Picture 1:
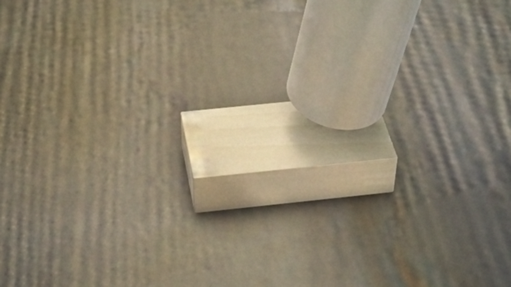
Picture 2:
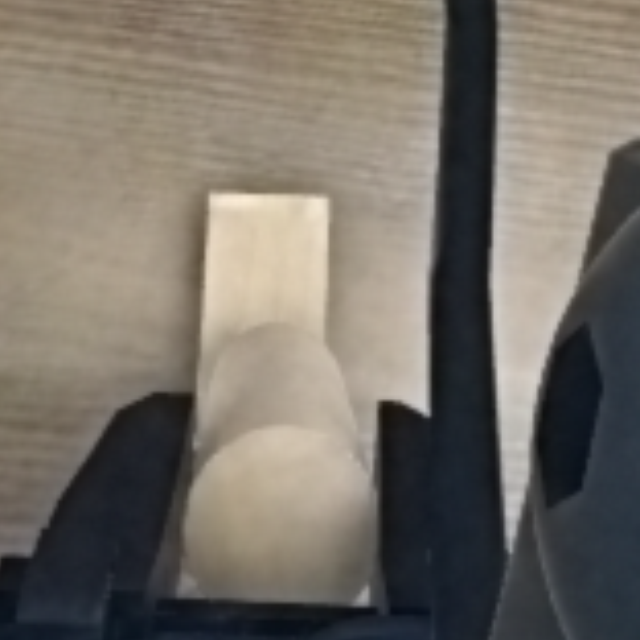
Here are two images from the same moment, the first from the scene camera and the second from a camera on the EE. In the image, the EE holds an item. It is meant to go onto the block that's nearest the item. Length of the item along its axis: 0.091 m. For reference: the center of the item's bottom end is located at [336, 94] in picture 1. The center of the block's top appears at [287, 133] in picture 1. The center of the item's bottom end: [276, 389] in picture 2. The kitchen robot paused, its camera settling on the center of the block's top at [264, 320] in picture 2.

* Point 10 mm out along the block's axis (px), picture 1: [288, 108]
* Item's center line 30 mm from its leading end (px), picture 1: [359, 15]
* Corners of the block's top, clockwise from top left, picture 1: [180, 111], [374, 92], [398, 157], [192, 179]
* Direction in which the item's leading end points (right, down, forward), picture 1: [-0.16, 0.70, 0.70]
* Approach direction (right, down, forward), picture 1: [-0.01, 0.74, 0.67]
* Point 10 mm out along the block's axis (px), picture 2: [267, 321]
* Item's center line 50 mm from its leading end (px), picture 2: [278, 452]
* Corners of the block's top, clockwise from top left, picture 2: [208, 190], [330, 196], [322, 455], [194, 451]
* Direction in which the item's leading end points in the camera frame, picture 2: [-0.03, 0.07, 1.00]
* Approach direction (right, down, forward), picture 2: [-0.10, 0.20, 0.97]
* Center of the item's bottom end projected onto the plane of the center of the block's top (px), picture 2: [272, 385]
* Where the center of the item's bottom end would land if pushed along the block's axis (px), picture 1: [334, 123]
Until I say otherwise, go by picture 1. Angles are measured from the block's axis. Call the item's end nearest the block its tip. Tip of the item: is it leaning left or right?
Left.
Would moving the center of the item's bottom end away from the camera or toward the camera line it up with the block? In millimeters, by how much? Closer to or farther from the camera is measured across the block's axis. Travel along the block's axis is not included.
Toward, 6.0 mm
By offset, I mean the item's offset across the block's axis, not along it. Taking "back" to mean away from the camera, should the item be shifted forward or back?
forward
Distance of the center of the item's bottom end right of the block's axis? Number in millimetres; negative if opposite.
13.8
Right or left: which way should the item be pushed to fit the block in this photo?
It should be pushed to the left.
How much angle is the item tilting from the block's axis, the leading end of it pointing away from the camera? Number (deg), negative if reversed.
2
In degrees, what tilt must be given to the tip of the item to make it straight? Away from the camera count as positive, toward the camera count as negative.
-2°
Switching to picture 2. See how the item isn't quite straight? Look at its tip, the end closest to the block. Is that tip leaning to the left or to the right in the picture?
Right
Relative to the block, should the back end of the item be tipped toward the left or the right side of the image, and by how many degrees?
Toward the right side, 4 degrees
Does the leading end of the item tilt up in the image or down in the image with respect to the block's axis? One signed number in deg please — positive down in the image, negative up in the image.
-8
